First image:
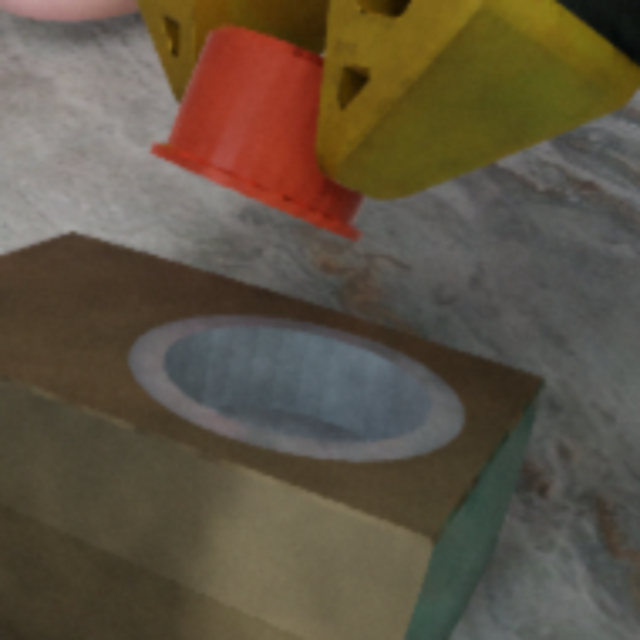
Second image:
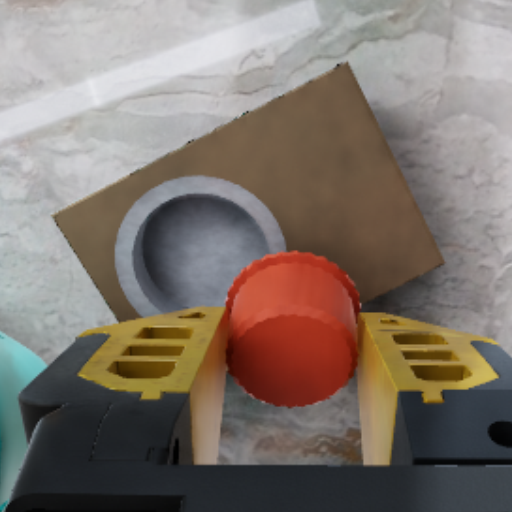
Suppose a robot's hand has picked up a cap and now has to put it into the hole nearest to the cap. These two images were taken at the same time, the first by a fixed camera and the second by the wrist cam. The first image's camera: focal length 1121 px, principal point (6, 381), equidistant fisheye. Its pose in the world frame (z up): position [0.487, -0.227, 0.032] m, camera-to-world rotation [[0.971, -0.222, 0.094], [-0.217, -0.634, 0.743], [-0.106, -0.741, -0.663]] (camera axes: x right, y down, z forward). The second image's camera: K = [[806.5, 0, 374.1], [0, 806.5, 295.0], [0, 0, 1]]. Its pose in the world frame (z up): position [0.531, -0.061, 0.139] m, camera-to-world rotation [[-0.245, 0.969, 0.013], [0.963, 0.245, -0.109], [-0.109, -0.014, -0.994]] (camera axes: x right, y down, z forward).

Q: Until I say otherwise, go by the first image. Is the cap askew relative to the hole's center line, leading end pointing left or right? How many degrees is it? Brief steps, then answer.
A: Leading end at (255, 196)
20 mm back along its center line: (307, 69)
If it were straight, that would be at (274, 60)
The difference has a component of 33.7 px right
At about 7.08 px/mm, that's 33.7 / 7.08 = 4.8 mm
Its back end leans asin(4.8 / 20) = 14° that way, so its leading end points left
Answer: 14° left

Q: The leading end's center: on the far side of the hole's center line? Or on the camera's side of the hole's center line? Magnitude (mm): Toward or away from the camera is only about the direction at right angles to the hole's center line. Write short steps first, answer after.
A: The first image: leading end at (255, 196), hole at (298, 378)
The second image: leading end at (293, 308), hole at (202, 261)
Let g be the gap along the axis, d the offset away from the first image's camera, and s the offset to the right in the first image
s ≈ -10.0 mm
In the first image it looks 24.6 mm out along the axis: 0.93 g + 0.38 d + 0.01 s = 24.6
In the second image it looks 24.6 mm across the axis (right is positive): 0.98 d - 0.22 s = 24.6
Solving: g = 17.2 mm, d = 22.9 mm
Answer: 22.9 mm to the far side

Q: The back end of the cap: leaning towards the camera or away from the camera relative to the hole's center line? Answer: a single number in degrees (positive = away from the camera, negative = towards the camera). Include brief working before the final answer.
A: If it were straight, the cap would be seen about 77° from end-on
It's seen about 89° from end-on
Its back end leans 89 - 77 = 12° away from the camera, so its leading end points towards the camera
Answer: 12

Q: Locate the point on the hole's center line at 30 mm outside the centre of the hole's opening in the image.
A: (339, 152)

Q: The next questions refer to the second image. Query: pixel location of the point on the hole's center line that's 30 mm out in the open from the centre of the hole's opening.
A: (185, 292)

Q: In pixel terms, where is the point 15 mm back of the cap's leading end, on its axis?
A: (292, 346)

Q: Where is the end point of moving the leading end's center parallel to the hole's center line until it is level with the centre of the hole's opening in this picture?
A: (294, 288)

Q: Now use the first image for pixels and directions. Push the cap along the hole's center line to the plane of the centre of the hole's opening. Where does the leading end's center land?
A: (237, 308)

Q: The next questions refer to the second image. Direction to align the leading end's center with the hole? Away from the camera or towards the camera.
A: towards

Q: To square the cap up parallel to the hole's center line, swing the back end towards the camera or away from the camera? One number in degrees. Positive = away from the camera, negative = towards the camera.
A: -18

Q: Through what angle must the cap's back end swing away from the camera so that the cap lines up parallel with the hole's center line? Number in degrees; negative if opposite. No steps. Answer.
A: -18
